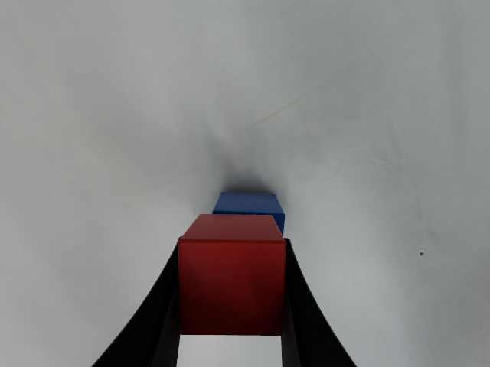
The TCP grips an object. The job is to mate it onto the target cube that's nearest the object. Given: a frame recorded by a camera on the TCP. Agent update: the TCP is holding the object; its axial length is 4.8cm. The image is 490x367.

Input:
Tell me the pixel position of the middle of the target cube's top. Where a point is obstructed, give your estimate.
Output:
(247, 245)

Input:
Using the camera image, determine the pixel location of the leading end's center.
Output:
(235, 247)

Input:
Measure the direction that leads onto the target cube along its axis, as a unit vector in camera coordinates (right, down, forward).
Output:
[0.01, -0.23, 0.97]

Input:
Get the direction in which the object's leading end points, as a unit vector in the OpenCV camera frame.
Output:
[-0.01, -0.11, 0.99]

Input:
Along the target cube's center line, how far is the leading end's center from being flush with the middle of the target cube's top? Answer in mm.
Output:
3.5 mm

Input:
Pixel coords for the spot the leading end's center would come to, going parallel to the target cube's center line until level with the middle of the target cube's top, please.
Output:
(235, 245)

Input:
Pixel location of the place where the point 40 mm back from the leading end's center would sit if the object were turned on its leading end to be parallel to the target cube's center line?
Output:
(231, 288)

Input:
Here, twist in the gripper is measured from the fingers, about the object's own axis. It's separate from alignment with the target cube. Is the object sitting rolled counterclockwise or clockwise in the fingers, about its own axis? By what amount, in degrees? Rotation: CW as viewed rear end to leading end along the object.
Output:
Counterclockwise, 1°

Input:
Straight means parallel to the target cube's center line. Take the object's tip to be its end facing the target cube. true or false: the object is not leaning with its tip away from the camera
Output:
false

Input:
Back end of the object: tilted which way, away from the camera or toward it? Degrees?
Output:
Toward the camera, 7°

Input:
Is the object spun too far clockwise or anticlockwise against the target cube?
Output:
anticlockwise
